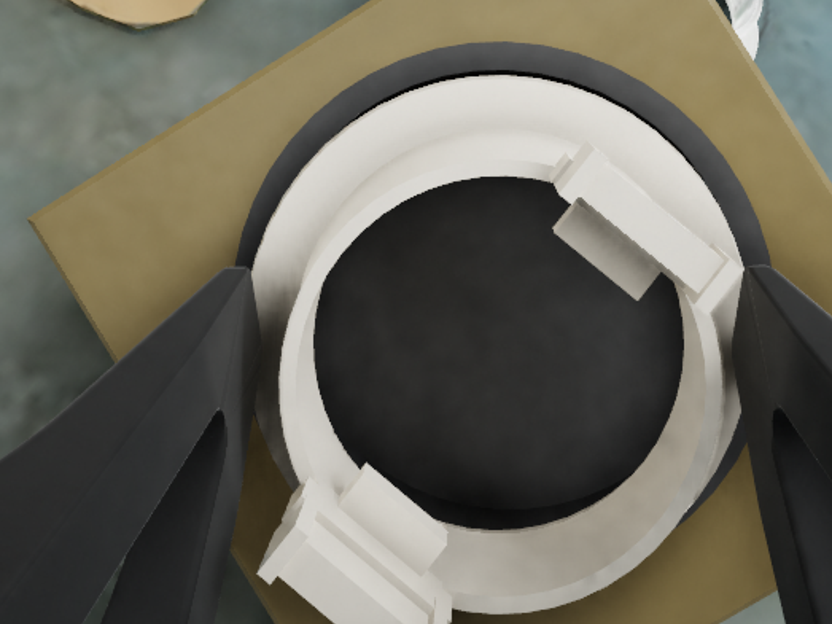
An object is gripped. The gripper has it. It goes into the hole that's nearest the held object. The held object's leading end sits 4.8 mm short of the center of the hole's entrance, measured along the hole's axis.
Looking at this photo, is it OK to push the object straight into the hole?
Not yet. Swing the object's tail end 3° left and 5° to the far side, pivoting on its leading end. Then guide it straight in.

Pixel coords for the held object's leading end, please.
(498, 328)

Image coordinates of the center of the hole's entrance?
(499, 314)

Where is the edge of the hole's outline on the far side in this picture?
(469, 554)

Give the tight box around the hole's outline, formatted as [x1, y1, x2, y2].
[260, 70, 746, 557]

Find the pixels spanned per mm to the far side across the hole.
7.8

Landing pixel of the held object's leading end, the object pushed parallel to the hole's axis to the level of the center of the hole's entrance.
(500, 313)

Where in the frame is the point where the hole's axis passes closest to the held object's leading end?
(497, 328)

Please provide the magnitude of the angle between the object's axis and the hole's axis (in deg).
6°

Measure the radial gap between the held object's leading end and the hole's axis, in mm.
0.1 mm
